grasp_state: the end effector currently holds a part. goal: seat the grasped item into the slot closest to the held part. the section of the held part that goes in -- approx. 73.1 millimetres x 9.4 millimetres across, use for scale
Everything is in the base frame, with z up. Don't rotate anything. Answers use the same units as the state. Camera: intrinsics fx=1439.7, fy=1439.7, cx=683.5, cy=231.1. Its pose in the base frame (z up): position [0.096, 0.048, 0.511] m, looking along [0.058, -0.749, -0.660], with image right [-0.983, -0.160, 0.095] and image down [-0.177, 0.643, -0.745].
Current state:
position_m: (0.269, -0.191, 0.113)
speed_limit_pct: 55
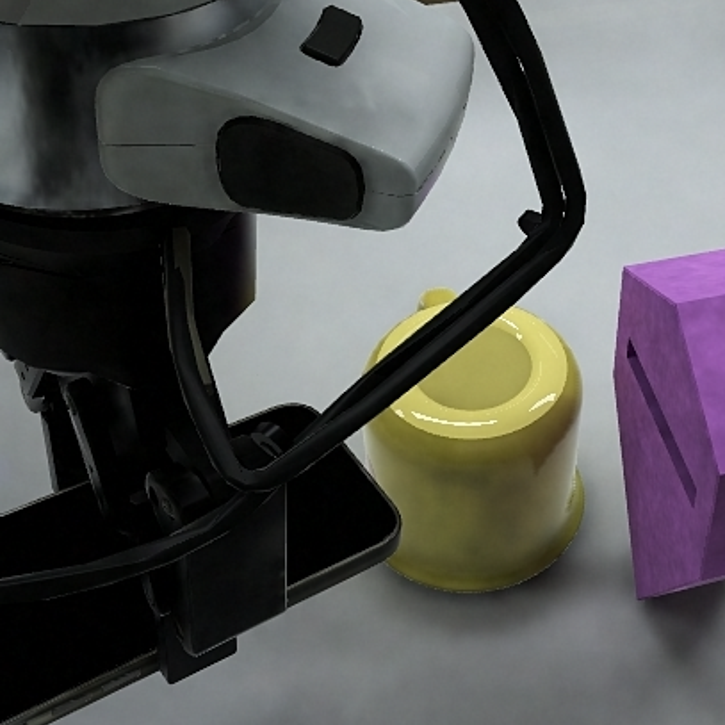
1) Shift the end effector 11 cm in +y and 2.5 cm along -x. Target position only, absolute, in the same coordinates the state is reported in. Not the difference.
(0.244, -0.081, 0.113)
